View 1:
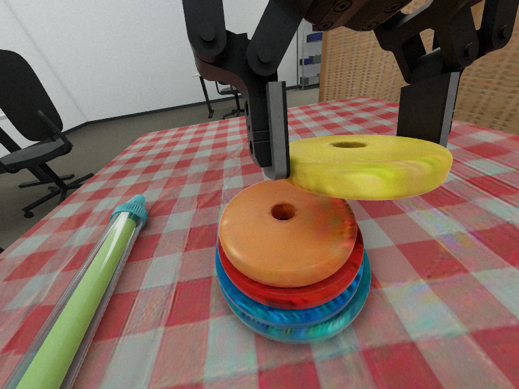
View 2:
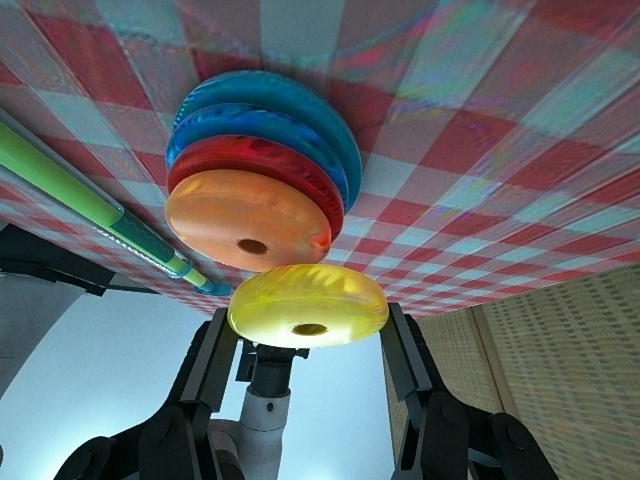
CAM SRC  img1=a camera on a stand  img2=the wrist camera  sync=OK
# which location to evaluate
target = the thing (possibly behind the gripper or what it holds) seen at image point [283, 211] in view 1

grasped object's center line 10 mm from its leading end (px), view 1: (348, 152)
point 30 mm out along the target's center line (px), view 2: (237, 301)
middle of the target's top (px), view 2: (253, 247)
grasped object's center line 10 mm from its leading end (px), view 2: (309, 321)
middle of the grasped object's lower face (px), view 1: (346, 171)
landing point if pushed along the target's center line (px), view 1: (339, 205)

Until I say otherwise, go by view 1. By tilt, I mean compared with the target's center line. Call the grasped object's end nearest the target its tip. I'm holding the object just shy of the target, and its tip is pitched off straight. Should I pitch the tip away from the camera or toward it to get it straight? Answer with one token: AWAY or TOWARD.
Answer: AWAY
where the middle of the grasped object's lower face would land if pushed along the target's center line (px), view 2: (314, 259)
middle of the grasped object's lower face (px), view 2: (309, 302)

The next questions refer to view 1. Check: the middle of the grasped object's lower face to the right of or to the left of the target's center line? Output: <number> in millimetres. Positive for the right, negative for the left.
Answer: 35

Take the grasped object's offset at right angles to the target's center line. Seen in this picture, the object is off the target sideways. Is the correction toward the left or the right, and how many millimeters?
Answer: Toward the left, 35 mm
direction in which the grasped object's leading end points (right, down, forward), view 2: [-0.04, -0.74, 0.67]
